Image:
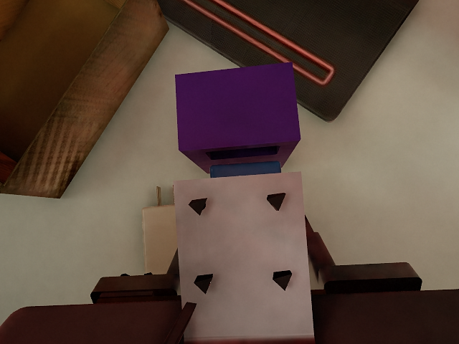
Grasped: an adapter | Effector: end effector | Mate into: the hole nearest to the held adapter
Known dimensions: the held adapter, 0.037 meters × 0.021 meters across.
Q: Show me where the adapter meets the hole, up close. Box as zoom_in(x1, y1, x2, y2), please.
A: zoom_in(160, 80, 320, 240)
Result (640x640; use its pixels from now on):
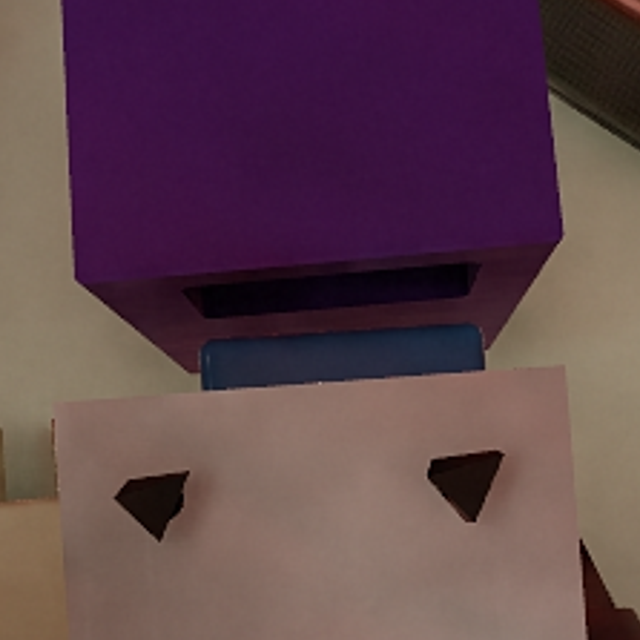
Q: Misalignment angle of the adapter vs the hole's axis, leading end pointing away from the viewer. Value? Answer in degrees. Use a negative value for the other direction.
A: 0
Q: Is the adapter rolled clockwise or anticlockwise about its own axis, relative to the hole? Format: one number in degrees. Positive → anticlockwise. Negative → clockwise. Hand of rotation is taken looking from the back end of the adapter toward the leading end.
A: -7
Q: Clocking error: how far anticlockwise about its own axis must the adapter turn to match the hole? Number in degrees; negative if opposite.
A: 7
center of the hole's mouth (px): (332, 292)
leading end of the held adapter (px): (333, 334)
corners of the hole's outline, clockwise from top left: (178, 287), (482, 261), (468, 296), (204, 319)
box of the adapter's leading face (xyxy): [202, 312, 477, 353]
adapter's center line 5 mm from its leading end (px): (336, 370)
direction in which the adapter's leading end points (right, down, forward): [-0.07, -0.99, 0.14]
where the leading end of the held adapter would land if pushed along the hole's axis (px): (330, 293)
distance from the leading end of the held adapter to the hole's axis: 0.3 mm
